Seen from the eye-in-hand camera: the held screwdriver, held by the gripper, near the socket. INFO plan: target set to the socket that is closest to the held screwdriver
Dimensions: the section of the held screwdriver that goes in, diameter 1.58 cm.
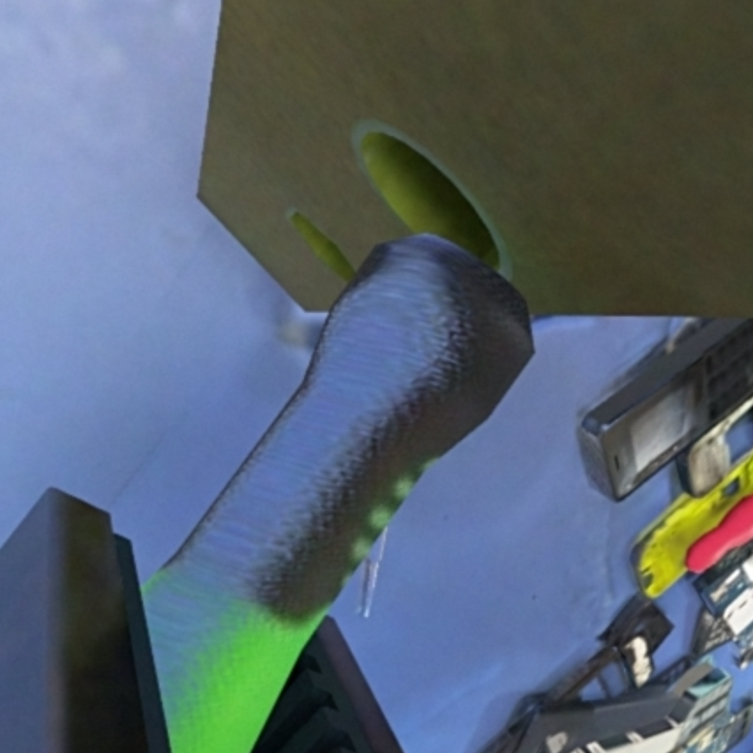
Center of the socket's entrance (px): (428, 207)
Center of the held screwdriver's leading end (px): (472, 273)
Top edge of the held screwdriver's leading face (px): (406, 225)
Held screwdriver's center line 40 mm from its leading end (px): (195, 662)
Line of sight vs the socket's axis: 72°
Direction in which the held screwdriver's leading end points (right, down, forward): [0.58, -0.81, -0.01]
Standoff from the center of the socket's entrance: 3.8 mm
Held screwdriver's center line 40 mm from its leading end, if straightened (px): (124, 618)
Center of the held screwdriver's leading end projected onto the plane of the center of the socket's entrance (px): (503, 242)
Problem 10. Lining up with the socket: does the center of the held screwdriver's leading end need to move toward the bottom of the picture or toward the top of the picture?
Up
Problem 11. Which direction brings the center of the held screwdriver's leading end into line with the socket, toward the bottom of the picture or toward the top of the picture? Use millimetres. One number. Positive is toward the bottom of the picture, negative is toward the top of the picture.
-6.9
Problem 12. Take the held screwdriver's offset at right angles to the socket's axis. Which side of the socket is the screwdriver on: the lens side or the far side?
the lens side
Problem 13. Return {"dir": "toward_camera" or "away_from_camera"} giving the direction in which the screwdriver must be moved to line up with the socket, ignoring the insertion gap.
{"dir": "away_from_camera"}
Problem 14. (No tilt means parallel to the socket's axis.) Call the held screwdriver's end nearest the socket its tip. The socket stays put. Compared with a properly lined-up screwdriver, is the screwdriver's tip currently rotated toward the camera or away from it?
The tip is rotated 4° toward the camera.
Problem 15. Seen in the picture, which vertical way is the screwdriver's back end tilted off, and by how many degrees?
Down, 10°
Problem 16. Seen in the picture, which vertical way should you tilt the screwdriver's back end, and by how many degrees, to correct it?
Up, 10°
